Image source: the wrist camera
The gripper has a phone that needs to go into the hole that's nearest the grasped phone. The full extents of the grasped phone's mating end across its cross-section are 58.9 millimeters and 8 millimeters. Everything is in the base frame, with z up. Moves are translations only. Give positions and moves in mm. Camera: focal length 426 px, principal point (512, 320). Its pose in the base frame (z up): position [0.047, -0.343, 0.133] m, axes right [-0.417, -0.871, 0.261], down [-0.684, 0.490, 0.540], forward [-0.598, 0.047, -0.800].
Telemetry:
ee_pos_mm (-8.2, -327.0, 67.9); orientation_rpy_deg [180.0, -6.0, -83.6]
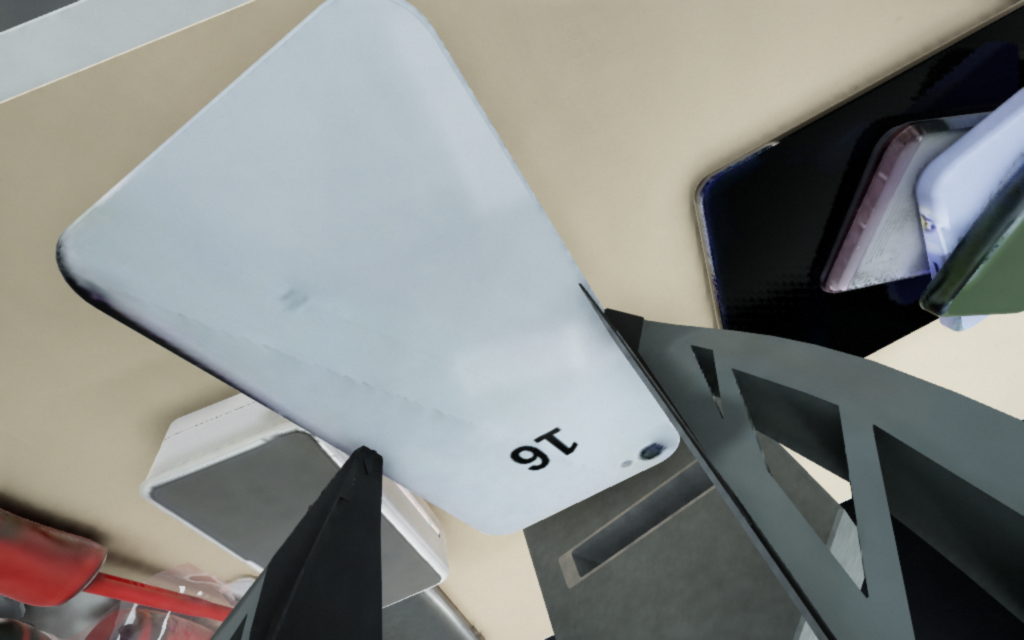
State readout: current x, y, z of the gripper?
(-8.2, -327.0, 67.9)
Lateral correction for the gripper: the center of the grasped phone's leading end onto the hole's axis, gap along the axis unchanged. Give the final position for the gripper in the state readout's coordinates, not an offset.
(-7.8, -328.4, 67.1)
